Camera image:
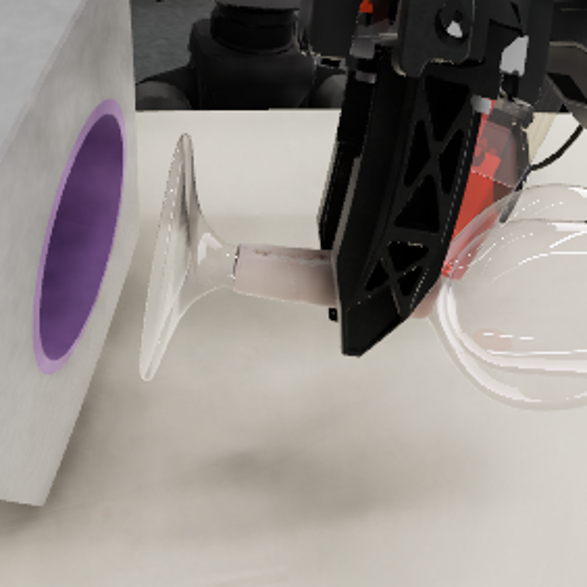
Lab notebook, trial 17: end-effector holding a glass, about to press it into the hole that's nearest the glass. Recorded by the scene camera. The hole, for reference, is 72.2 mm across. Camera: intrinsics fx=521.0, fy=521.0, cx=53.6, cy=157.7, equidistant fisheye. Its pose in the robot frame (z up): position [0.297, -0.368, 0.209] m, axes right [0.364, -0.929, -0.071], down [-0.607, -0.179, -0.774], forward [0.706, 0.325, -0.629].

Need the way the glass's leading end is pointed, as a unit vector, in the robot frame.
[-0.05, 1.00, -0.04]
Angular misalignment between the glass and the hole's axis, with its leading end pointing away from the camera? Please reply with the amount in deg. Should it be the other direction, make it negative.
0
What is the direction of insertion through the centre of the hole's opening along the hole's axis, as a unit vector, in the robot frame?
[0.00, 1.00, 0.00]
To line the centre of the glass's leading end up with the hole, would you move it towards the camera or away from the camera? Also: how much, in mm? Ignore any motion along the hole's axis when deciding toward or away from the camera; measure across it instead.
Hard to tell from this view: somewhere between 3.0 mm towards and 9.0 mm away. I'd look again from closer, or from another side.
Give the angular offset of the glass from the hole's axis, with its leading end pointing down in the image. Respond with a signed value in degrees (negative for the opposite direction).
+4
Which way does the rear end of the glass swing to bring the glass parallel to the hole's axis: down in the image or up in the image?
down
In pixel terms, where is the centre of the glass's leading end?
[166, 257]
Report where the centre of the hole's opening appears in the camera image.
[88, 239]
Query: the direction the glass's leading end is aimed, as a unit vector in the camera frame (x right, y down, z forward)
[-0.94, -0.12, 0.31]
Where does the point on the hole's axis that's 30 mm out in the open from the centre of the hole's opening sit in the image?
[191, 261]
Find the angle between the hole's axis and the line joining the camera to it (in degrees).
77°
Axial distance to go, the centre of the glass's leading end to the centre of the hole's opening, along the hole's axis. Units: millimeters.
22.7 mm
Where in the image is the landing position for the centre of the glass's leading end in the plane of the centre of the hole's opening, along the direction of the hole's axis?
[88, 239]
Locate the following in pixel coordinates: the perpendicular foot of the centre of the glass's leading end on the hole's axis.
[166, 256]
